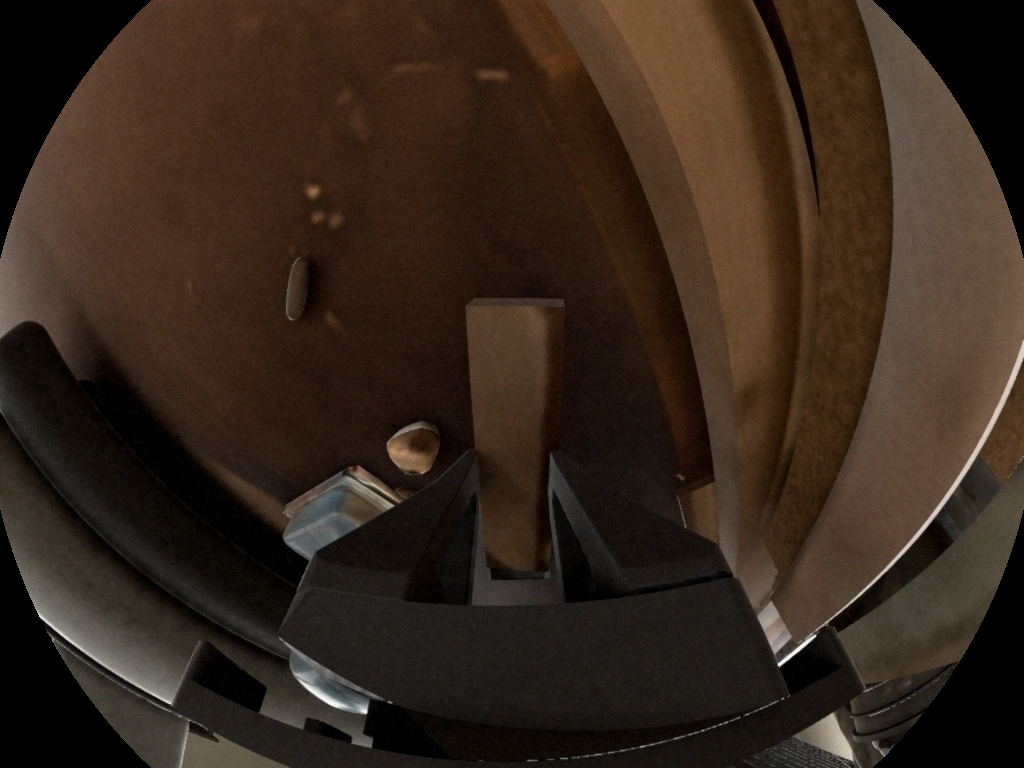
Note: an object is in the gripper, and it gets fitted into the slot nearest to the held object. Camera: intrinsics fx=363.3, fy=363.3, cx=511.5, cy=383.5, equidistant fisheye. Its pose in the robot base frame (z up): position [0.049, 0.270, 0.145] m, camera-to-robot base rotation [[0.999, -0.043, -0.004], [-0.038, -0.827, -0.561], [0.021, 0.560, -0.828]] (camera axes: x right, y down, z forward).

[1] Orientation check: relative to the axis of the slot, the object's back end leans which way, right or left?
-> left
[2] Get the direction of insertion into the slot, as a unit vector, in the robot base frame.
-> [-0.05, -1.00, 0.00]
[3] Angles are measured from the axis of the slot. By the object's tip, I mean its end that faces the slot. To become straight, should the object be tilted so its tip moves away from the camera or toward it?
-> It should be tilted so its tip moves away from the camera.
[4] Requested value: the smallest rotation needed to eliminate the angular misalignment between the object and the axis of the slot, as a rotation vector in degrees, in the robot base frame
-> [10, 0, -1]
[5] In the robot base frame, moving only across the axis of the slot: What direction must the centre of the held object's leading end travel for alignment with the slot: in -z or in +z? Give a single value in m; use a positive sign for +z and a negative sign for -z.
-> 0.000
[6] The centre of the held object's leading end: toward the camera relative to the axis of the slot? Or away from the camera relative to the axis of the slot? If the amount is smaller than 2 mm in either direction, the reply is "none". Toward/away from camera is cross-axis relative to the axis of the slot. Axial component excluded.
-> none
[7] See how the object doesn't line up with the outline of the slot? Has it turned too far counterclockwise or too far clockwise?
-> clockwise
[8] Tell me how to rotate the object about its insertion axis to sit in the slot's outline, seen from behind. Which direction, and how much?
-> Counterclockwise, 8.3 degrees
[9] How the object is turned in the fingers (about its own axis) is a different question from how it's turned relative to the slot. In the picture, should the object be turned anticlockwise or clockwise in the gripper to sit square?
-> anticlockwise
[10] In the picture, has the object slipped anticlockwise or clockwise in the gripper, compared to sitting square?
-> clockwise
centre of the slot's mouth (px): (519, 568)
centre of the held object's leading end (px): (518, 560)
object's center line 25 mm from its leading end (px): (518, 523)
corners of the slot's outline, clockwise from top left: (488, 557), (548, 555), (550, 578), (488, 580)
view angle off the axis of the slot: 26.9°
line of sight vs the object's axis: 37.7°
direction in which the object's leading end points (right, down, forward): [0.02, 0.91, 0.41]
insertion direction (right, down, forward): [-0.01, 0.83, 0.56]
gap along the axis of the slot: 0.009 m
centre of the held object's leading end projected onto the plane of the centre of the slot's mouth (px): (518, 568)
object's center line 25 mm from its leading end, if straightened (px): (520, 531)
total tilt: 9.7°
